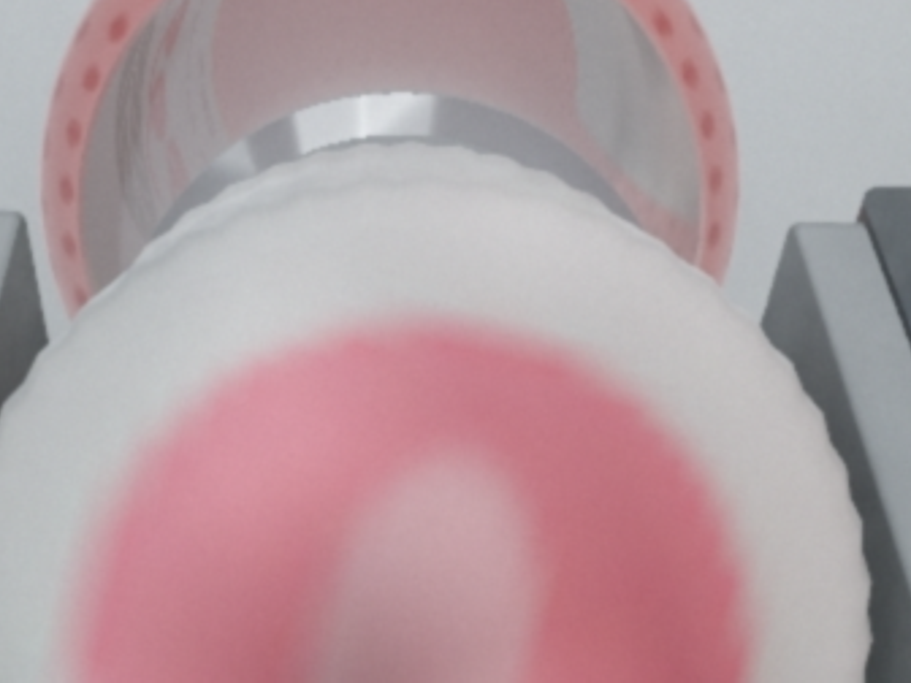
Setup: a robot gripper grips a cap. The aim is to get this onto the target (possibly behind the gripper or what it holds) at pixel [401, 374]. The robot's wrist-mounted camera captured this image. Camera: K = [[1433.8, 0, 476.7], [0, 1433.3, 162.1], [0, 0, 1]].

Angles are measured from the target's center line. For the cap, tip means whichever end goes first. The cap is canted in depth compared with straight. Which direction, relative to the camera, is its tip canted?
Away from the camera
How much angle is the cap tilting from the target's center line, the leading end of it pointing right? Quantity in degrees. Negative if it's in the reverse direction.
-1
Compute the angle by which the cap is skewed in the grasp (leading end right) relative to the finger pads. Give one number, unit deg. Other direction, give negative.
0
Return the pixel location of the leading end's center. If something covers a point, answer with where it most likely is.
(402, 491)
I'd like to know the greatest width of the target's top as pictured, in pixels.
569
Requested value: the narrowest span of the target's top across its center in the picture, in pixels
542
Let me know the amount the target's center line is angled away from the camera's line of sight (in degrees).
18
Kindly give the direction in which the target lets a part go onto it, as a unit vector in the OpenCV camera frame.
[-0.07, -0.17, 0.98]
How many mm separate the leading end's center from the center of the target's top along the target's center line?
15.5 mm
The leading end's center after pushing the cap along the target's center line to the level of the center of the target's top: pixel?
(398, 378)
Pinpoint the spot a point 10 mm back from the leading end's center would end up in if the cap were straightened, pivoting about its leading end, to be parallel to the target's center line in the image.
(406, 599)
